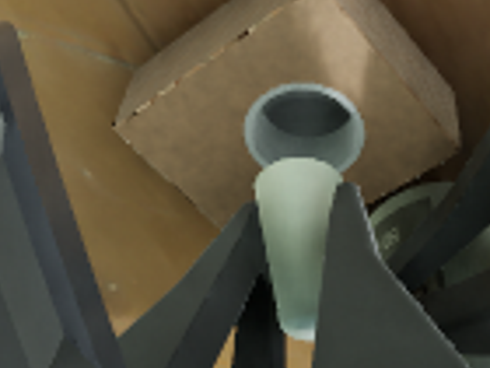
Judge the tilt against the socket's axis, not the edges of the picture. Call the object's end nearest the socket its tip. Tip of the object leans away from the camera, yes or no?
No
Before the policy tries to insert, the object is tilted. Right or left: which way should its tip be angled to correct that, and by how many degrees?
Right, 5 degrees
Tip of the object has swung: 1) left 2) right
1
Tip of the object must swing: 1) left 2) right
2
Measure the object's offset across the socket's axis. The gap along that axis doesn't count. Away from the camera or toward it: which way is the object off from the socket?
toward
